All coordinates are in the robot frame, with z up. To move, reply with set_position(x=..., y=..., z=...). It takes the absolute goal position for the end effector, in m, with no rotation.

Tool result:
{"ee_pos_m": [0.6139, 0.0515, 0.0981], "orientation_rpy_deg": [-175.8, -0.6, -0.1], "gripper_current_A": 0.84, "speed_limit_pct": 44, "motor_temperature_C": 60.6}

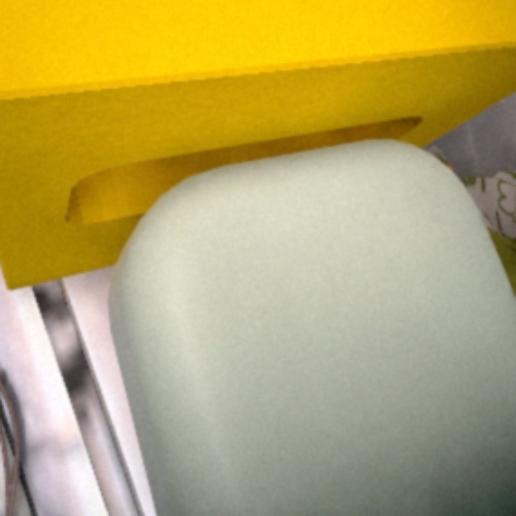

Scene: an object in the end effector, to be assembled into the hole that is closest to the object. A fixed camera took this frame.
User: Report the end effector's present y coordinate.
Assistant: 0.0515

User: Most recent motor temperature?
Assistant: 60.6 C
